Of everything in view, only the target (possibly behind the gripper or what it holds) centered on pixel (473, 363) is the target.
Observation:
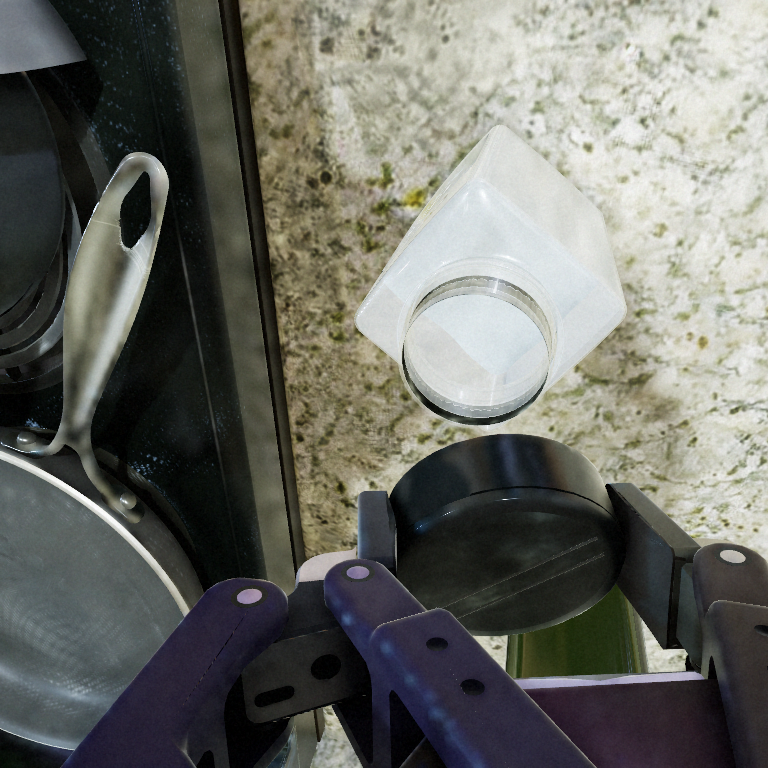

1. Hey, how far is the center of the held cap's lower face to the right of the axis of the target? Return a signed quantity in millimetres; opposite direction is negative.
11.9
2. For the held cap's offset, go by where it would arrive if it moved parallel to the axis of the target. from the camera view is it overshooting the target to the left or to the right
to the right
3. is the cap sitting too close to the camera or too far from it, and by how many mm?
too far from the camera, 12.4 mm
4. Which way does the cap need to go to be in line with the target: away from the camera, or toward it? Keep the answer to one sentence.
It needs to go toward the camera.
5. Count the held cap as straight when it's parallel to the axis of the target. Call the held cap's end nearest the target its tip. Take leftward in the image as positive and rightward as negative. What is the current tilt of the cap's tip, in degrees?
15°
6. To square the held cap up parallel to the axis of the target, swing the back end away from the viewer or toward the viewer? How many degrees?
10° toward
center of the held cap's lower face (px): (493, 510)
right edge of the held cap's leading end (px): (601, 508)
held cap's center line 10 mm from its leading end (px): (500, 543)
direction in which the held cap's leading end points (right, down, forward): [-0.04, -0.64, 0.76]
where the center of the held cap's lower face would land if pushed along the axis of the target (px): (505, 403)
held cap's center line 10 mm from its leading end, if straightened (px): (490, 536)
